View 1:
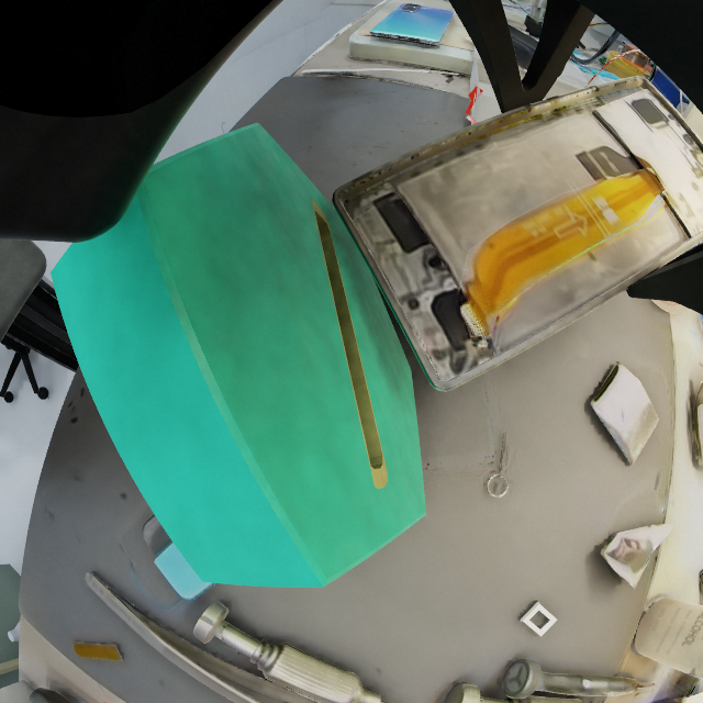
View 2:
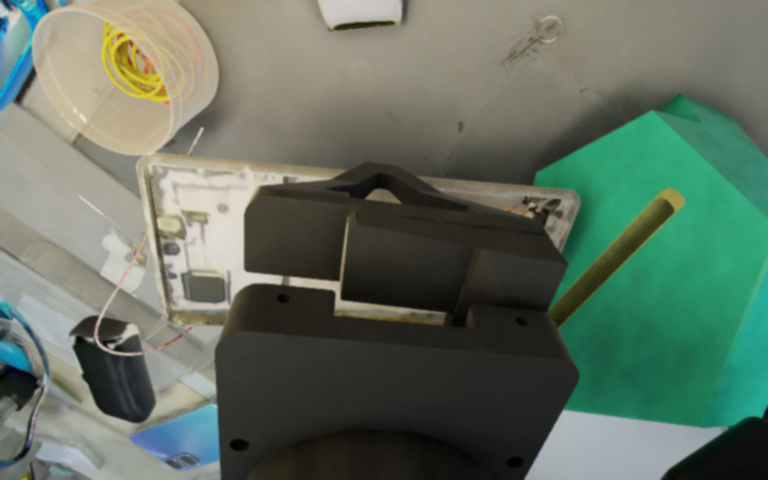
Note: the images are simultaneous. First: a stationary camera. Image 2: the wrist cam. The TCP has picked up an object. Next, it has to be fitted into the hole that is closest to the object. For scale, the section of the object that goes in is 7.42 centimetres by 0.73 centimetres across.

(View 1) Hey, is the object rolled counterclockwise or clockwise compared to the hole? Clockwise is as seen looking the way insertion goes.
counterclockwise
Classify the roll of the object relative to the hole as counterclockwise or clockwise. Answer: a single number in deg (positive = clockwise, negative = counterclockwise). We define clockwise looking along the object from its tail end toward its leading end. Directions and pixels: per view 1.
-13
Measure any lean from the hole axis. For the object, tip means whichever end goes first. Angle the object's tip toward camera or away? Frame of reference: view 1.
away
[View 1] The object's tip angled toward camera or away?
toward
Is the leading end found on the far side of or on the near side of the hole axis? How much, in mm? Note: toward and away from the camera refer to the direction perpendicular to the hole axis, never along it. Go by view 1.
far side, 17.3 mm
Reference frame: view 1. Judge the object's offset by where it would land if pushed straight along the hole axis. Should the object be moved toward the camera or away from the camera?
toward the camera
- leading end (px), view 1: (377,286)
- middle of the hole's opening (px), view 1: (345,322)
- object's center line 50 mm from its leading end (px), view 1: (516,216)
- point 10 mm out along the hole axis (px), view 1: (380,307)
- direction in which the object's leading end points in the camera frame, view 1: [-0.88, 0.46, 0.15]
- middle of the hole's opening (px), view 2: (600,271)
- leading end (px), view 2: (552,268)
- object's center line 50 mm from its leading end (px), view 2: (440,262)
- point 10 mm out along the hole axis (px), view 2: (581,269)
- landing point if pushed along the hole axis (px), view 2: (566,269)
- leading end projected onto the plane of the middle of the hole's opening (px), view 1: (354,296)
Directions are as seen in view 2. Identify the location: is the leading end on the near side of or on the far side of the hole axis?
far side
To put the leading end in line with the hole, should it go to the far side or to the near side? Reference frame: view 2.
near side
